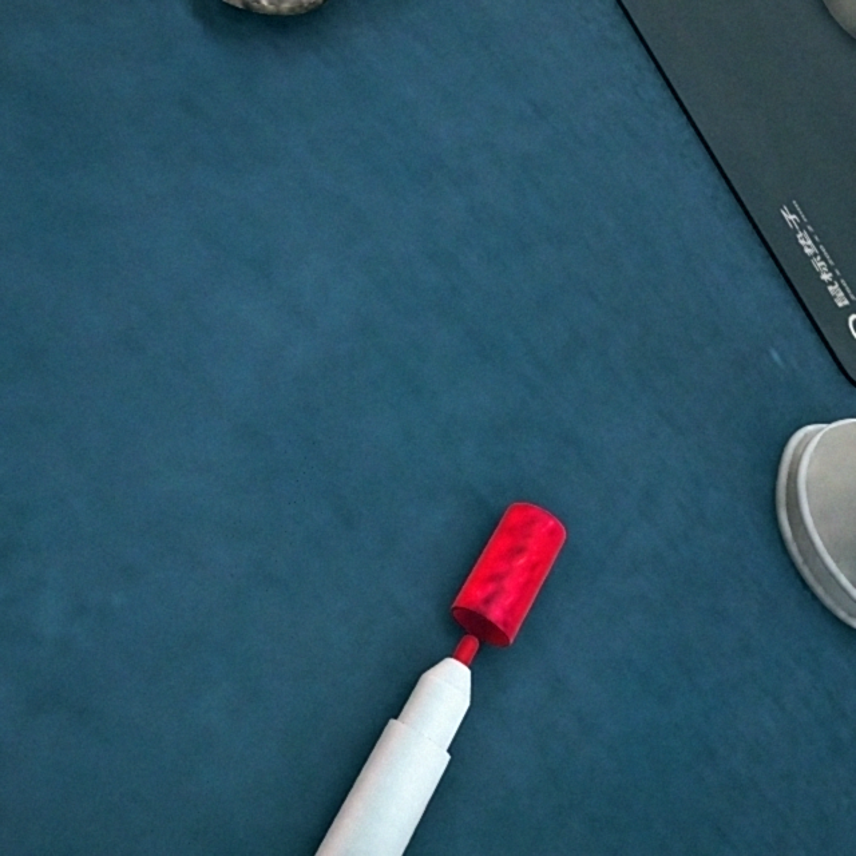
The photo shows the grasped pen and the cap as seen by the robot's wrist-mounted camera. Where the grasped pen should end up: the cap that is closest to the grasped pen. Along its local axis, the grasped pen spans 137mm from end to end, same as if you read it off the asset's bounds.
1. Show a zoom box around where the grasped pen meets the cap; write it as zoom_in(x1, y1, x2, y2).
zoom_in(360, 560, 590, 790)
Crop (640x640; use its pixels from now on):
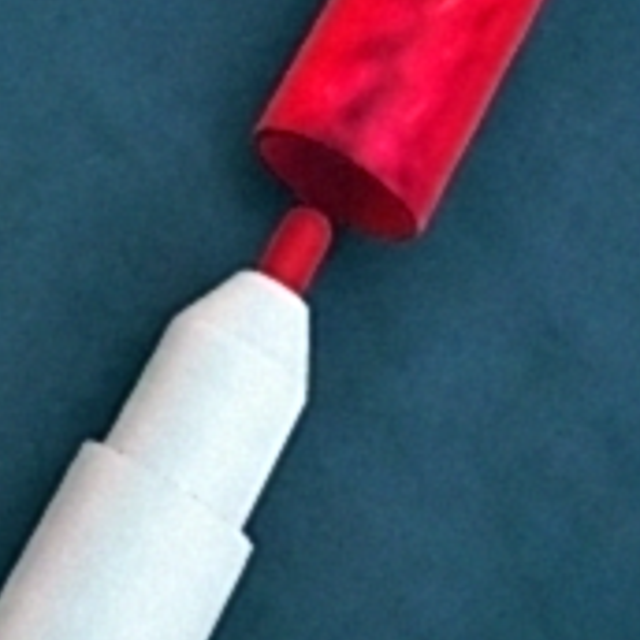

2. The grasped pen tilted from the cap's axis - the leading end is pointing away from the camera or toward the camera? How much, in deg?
Toward, 1°

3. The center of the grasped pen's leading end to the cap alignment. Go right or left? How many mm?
Right, 0.3 mm

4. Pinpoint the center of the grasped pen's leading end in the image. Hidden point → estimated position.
[315, 213]

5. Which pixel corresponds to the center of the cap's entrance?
[333, 187]

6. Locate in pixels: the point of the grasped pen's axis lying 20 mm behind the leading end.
[194, 443]

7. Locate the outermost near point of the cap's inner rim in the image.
[346, 163]

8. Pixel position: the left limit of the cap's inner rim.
[261, 143]

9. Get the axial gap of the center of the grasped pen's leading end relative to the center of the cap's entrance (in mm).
2.8 mm

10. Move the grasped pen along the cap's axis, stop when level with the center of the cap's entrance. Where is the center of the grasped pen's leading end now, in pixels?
[331, 184]

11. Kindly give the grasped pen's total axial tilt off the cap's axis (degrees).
1°
